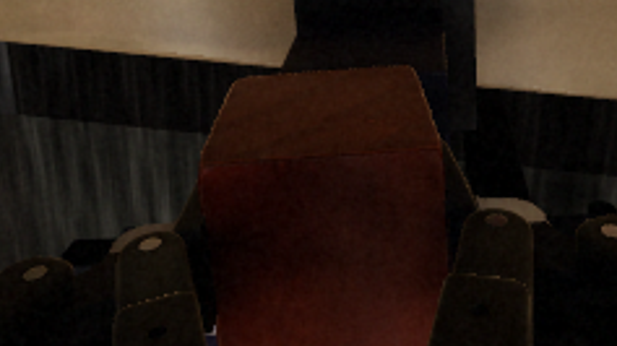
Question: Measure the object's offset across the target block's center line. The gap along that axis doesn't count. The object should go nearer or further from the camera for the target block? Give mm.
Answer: Further, 2 mm.
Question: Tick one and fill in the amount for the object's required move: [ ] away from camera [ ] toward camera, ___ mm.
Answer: Away from camera, 2 mm
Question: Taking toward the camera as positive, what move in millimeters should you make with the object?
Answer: -2 mm
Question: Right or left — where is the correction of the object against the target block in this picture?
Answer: Right
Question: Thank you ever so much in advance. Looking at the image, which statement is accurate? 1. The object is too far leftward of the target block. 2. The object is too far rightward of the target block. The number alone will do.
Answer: 1
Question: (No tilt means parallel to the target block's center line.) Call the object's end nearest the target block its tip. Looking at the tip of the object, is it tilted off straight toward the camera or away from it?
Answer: Away
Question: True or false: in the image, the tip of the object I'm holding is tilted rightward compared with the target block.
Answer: False
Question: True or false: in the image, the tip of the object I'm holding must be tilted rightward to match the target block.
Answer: True
